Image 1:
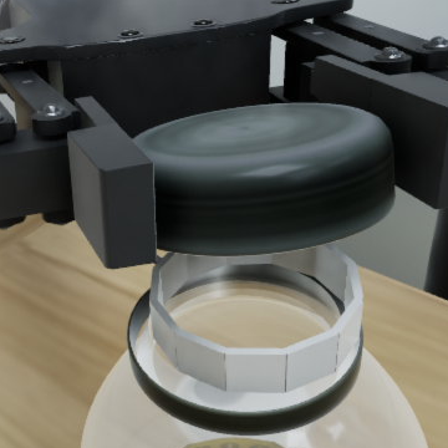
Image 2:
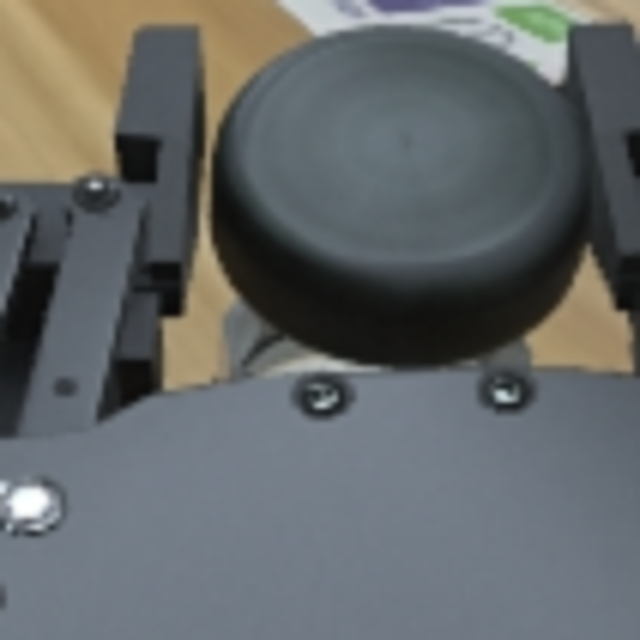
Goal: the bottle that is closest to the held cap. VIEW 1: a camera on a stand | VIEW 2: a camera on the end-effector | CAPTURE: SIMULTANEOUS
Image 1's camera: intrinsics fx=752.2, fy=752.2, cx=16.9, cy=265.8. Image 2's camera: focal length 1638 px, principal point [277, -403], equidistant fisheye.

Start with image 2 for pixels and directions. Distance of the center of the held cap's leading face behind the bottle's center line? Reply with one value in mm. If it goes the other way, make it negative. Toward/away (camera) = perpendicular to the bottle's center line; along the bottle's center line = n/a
1
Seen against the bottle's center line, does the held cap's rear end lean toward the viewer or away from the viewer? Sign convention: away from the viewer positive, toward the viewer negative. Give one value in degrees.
-17
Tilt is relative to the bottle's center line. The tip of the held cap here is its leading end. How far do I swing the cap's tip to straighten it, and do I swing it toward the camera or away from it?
17°, toward the camera
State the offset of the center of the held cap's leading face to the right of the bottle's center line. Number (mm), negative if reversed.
0
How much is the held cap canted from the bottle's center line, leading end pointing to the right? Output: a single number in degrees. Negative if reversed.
1
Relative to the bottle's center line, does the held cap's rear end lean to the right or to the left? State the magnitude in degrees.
Left, 1°
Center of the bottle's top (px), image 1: [251, 282]
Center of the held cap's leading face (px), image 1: [249, 208]
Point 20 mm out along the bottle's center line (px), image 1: [250, 186]
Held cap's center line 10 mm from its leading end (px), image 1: [245, 147]
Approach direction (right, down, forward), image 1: [0.19, 0.77, 0.61]
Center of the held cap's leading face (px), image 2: [397, 220]
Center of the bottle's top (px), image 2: [378, 339]
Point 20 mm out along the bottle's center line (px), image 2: [399, 193]
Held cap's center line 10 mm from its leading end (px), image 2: [404, 159]
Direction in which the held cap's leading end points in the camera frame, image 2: [-0.03, 0.88, 0.47]
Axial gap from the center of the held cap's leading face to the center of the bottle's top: 16 mm
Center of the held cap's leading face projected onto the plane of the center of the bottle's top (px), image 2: [381, 337]
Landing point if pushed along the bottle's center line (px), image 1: [250, 284]
